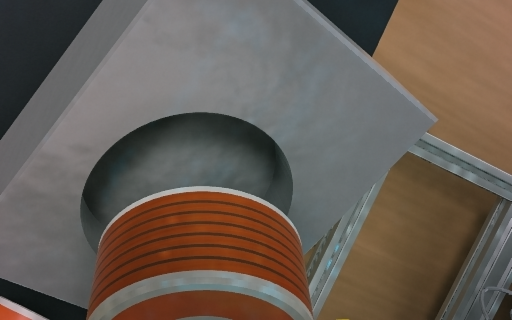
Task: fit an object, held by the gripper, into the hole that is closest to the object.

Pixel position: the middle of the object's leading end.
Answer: (201, 256)
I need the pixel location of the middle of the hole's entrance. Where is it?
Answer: (191, 206)
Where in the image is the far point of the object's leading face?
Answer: (219, 313)
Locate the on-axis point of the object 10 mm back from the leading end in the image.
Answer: (201, 294)
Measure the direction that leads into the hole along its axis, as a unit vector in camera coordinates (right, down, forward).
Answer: [-0.26, -0.54, 0.80]
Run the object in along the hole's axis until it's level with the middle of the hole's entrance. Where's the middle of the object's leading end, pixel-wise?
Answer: (194, 230)
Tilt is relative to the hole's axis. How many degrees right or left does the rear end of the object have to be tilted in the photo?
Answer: 12° right.
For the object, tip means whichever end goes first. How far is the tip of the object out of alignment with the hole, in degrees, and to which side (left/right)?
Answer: 12 degrees, right
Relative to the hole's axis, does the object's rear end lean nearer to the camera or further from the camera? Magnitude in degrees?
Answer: further, 6°
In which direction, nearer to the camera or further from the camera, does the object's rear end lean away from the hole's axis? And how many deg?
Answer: further, 6°
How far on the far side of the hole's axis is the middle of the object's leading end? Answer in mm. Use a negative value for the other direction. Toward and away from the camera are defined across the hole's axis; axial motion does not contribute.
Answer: 7.1
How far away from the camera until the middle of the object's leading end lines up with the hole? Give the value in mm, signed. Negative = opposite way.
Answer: -7.1
